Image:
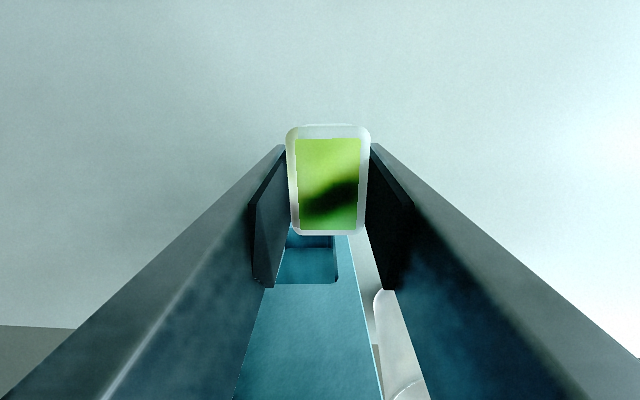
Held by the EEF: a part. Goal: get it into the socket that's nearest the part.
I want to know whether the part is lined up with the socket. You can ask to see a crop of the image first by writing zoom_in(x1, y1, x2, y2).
zoom_in(210, 60, 500, 350)
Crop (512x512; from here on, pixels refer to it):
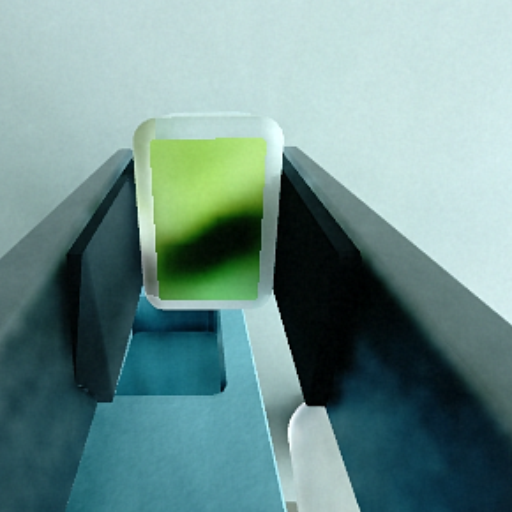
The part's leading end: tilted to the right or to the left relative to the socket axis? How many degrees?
0 degrees
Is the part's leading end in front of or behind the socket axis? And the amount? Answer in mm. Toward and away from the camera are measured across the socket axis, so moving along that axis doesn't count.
behind, 4.7 mm
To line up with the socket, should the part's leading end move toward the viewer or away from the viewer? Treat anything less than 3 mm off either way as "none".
toward
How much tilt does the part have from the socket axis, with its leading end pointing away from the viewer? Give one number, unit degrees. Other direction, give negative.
1
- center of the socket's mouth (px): [164, 319]
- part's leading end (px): [207, 262]
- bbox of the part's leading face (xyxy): [150, 231, 266, 313]
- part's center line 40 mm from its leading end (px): [206, 127]
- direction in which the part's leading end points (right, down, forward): [0.02, 0.93, 0.37]
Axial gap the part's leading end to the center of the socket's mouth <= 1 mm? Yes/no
no
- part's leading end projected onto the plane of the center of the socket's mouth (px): [207, 310]
